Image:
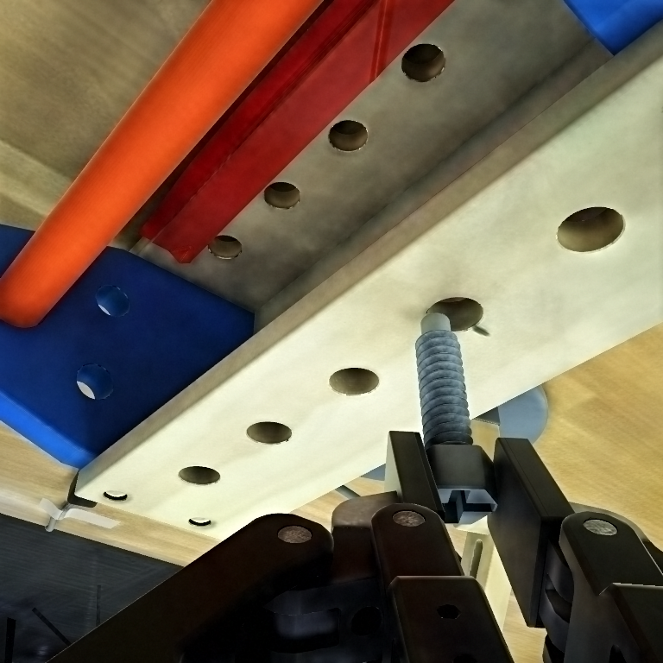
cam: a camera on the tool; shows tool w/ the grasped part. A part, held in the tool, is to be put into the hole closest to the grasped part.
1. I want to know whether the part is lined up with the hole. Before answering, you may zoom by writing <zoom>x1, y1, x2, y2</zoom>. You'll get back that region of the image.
<zoom>310, 260, 560, 510</zoom>
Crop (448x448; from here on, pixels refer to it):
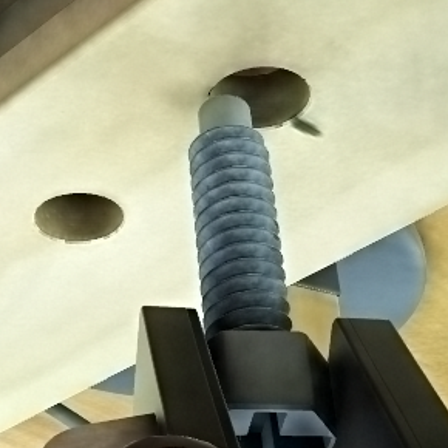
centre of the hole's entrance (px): [259, 99]
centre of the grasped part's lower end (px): [223, 109]
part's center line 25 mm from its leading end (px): [239, 257]
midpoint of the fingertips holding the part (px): [257, 389]
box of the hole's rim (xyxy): [208, 68, 310, 130]
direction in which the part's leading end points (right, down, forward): [0.00, -0.78, 0.63]
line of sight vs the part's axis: 50.6°
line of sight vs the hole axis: 52.4°
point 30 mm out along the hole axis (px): [280, 281]
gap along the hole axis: 2.5 mm
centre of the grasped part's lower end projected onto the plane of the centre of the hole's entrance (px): [222, 95]

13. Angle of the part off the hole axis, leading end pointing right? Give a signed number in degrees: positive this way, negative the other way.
-0.6

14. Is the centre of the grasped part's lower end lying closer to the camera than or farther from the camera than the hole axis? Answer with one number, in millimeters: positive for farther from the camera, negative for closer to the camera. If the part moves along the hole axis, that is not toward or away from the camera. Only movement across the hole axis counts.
-1.8

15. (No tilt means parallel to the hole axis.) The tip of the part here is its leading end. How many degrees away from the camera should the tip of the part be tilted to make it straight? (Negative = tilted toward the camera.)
-2.0°

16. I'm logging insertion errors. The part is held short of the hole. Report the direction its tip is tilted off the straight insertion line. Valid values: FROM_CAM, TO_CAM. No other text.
FROM_CAM
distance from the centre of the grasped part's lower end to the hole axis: 5.5 mm
